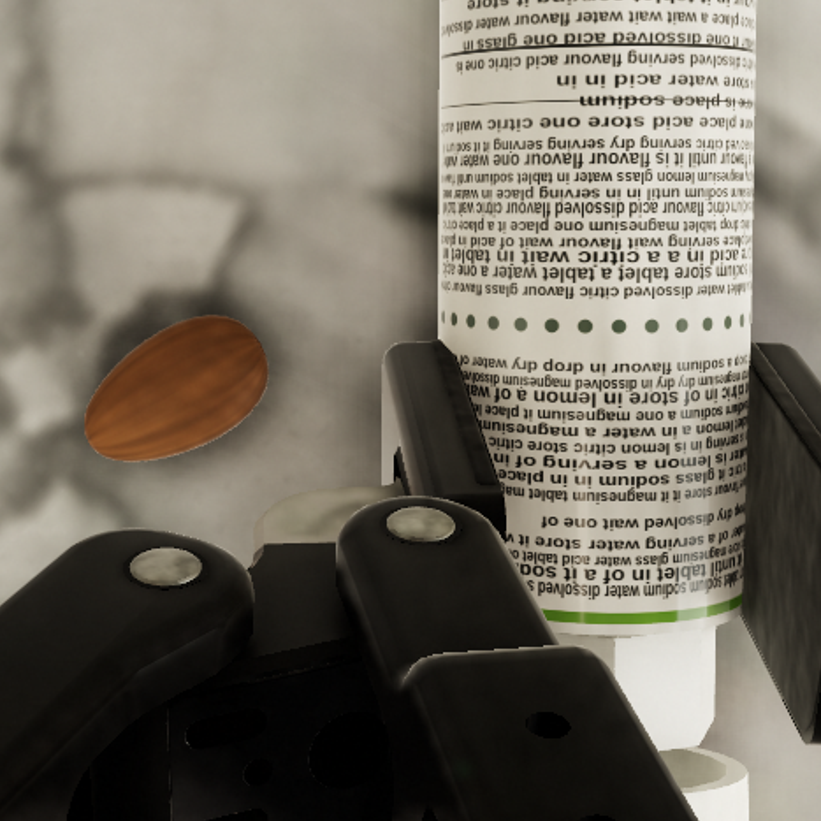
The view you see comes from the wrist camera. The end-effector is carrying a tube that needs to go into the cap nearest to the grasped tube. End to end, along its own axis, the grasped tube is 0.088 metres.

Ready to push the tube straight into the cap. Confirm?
No. Tilt the tube's rear end 7° away from the camera, pivoting on its leading end. Then slide it straight in.
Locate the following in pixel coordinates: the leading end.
(589, 718)
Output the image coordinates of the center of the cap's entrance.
(592, 763)
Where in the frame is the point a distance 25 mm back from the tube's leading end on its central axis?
(591, 460)
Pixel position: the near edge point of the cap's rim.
(592, 791)
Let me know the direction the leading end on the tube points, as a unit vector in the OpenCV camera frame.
[0.00, 1.00, 0.07]
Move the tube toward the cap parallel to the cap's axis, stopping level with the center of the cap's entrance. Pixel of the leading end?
(589, 763)
